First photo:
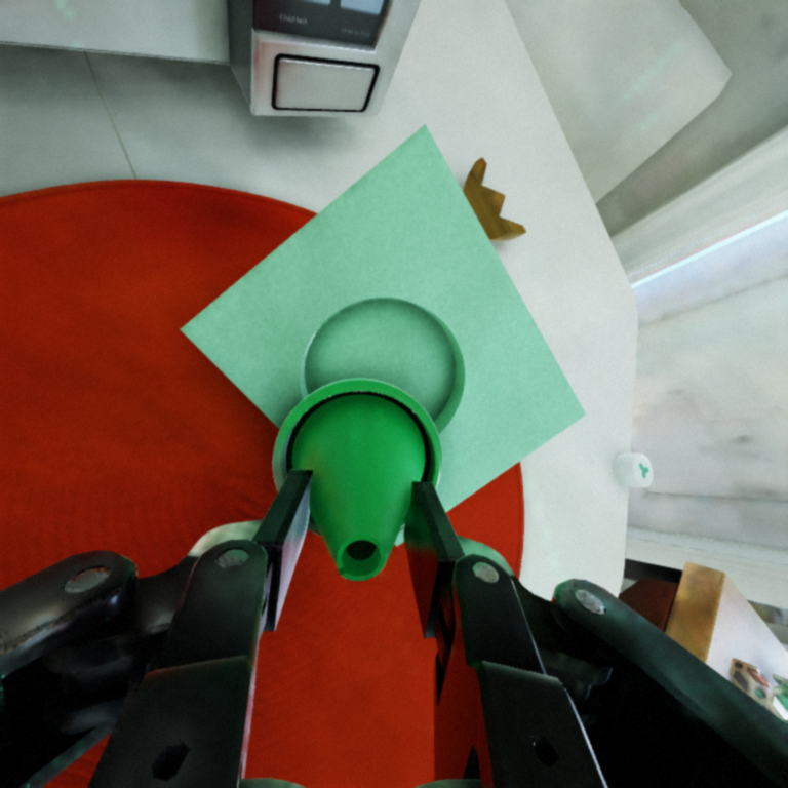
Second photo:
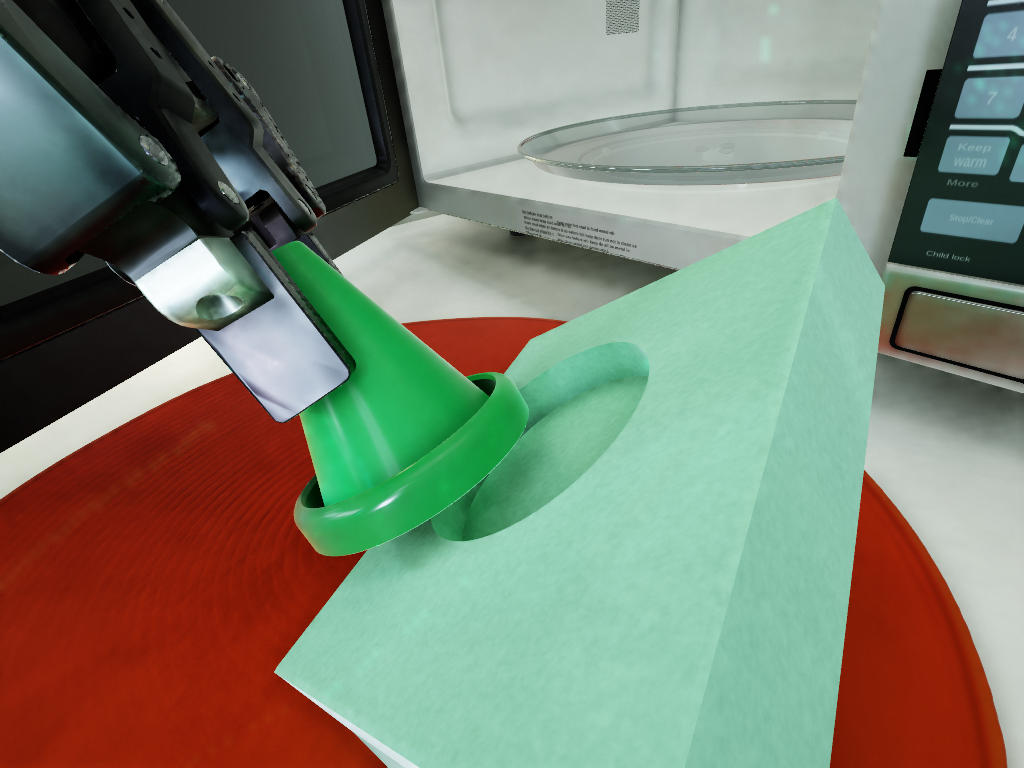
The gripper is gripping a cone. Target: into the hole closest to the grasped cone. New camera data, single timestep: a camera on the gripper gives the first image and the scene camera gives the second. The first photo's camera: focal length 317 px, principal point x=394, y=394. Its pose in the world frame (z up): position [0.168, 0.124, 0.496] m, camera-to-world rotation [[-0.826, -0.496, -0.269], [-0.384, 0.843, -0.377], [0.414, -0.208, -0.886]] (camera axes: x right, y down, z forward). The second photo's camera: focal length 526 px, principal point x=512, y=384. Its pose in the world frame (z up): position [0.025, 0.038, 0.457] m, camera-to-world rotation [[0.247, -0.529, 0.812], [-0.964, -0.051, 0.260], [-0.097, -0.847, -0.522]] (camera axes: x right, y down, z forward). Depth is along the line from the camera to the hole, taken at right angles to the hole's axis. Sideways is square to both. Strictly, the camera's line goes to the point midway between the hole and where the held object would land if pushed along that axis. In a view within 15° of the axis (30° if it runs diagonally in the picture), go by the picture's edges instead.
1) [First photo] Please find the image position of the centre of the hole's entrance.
x=385, y=383
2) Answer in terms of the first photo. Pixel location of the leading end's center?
x=360, y=457
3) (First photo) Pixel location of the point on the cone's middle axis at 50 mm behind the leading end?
x=360, y=515
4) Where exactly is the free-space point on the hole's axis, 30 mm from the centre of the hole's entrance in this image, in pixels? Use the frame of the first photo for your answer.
x=393, y=407
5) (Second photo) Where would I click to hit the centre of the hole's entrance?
x=532, y=431
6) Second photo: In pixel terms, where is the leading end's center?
x=422, y=467
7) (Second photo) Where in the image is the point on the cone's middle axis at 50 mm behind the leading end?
x=322, y=316
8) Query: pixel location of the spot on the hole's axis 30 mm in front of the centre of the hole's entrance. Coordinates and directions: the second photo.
x=460, y=348
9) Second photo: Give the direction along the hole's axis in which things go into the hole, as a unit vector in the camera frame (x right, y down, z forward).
[0.63, 0.73, 0.28]
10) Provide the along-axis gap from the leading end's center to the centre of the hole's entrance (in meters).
0.0090 m
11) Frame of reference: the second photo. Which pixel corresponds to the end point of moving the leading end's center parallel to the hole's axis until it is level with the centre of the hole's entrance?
x=443, y=488
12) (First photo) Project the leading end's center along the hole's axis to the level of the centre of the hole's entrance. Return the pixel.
x=359, y=447
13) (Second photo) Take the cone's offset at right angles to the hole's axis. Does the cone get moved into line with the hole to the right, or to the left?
right
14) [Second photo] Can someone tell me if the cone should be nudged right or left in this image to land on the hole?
It should be nudged right.
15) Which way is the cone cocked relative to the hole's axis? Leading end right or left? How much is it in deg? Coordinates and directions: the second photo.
left, 10°
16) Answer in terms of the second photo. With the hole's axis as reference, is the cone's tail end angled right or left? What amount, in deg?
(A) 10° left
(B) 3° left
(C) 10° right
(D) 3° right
C
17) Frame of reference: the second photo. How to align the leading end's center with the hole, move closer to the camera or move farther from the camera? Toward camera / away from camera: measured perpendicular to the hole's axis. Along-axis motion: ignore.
closer
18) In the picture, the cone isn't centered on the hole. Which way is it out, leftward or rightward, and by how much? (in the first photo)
Leftward, 15.8 mm
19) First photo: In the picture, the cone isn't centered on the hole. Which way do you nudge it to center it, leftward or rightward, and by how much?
Rightward, 15.8 mm
